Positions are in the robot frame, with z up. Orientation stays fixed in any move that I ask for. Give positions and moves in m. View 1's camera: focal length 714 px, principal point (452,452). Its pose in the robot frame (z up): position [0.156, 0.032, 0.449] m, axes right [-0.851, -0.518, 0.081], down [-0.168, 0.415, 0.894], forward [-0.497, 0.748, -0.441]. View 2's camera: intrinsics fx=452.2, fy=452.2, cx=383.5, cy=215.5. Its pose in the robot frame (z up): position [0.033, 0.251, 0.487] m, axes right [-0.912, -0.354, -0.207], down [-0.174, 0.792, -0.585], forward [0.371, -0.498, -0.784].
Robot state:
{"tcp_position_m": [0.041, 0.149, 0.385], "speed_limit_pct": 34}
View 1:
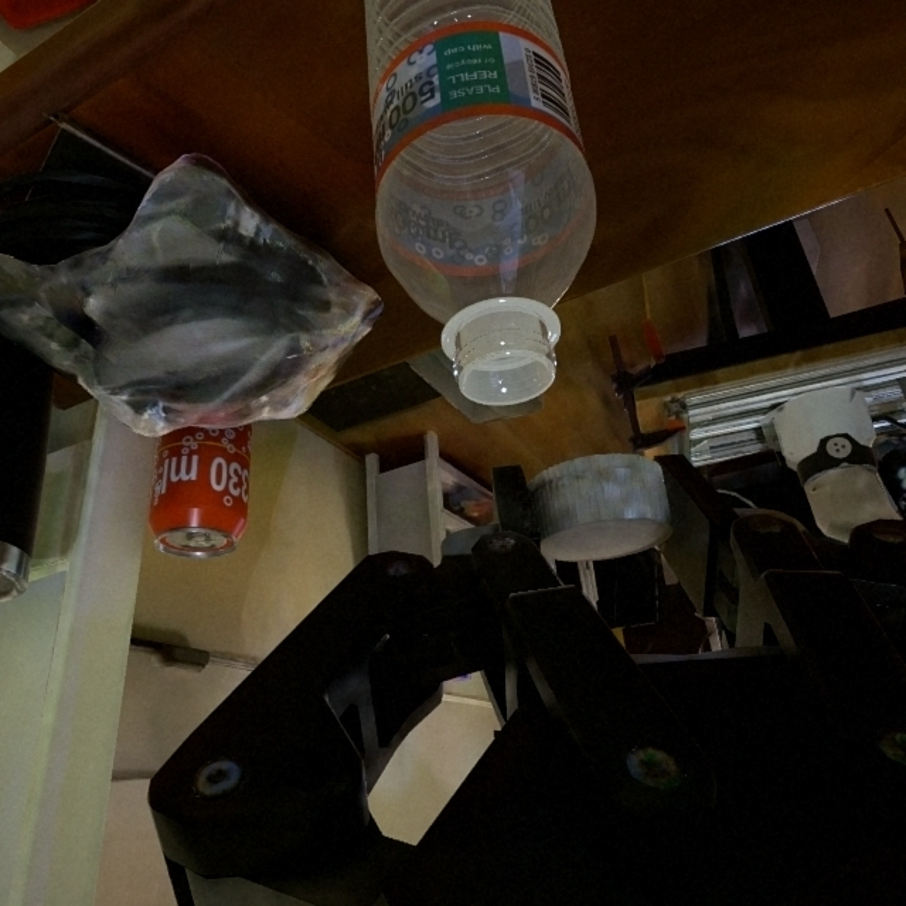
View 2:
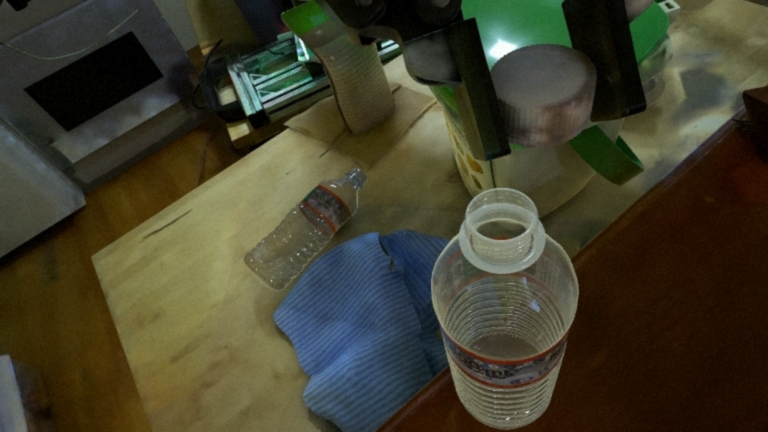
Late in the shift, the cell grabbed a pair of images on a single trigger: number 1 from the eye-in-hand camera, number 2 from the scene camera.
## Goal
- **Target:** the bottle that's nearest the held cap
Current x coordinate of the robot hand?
0.041 m

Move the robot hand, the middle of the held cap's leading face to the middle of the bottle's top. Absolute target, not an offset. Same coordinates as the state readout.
[0.049, 0.165, 0.351]

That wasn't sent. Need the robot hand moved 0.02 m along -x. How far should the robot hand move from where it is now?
[-0.020, 0.000, 0.000]
